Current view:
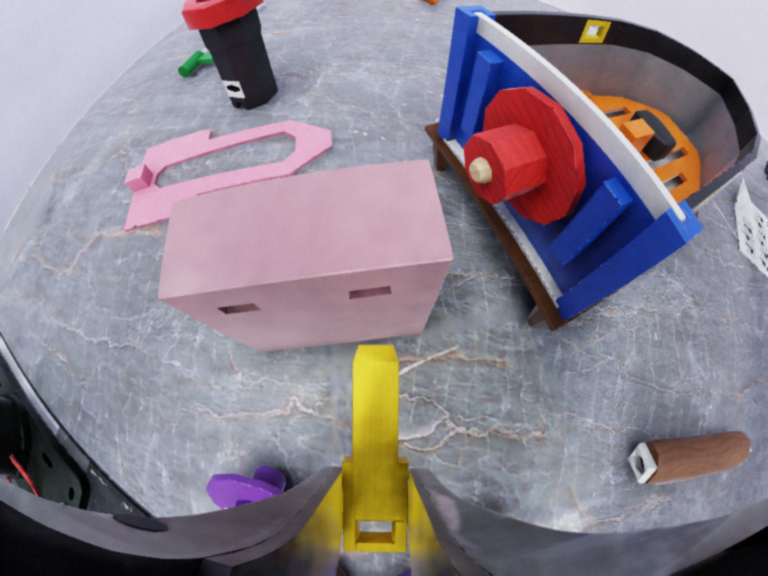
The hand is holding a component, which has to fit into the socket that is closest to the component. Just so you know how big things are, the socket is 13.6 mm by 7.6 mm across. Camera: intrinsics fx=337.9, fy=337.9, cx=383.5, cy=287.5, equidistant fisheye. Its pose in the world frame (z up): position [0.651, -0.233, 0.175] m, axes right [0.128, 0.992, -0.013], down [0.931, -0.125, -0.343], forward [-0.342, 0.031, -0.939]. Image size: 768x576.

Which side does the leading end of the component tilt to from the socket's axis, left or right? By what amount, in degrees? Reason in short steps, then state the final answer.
Leading end at (376, 345)
50 mm back along its center line: (375, 507)
If it were straight, that would be at (398, 513)
The difference has a component of 22.8 px left
At about 3.45 px/mm, that's 22.8 / 3.45 = 6.6 mm
Its rear end leans asin(6.6 / 50) = 8° that way, so its leading end points right
Final answer: right, 8 degrees
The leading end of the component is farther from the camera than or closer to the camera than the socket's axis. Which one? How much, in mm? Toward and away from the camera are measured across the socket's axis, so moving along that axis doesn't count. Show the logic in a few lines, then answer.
Leading end at (376, 345), socket at (369, 292)
Gap along the axis ≈ 17.7 mm
Pushed straight in, it lands at (369, 288)
Its miss has a component of 4.3 px closer to the camera
Scale that way ≈ 1.09 px/mm
Offset = 4.3 / 1.09 = 3.9 mm
Final answer: closer, 3.9 mm
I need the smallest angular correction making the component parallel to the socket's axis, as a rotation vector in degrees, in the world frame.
[0, -7, 8]
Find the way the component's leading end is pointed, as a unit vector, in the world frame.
[-0.98, 0.13, 0.13]
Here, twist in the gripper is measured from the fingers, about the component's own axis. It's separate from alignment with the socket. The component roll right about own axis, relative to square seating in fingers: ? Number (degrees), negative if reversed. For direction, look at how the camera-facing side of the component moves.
0
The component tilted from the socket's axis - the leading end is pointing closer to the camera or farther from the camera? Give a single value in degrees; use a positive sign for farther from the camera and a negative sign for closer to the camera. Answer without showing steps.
-8
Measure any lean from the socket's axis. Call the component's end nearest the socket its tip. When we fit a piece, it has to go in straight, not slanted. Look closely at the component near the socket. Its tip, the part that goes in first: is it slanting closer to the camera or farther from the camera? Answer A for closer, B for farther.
A
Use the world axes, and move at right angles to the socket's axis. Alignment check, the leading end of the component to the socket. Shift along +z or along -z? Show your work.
Move right ≈ 0.0 mm, along [0.00, 1.00, -0.01]
Move farther from the camera ≈ 3.9 mm, along [0.00, -0.01, -1.00]
z: 0.0 × -0.01 + 3.9 × -1.0 = -3.9 mm
Final answer: -z
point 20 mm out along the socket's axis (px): (377, 355)
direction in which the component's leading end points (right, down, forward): [0.01, -0.98, 0.22]
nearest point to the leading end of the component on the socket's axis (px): (376, 347)
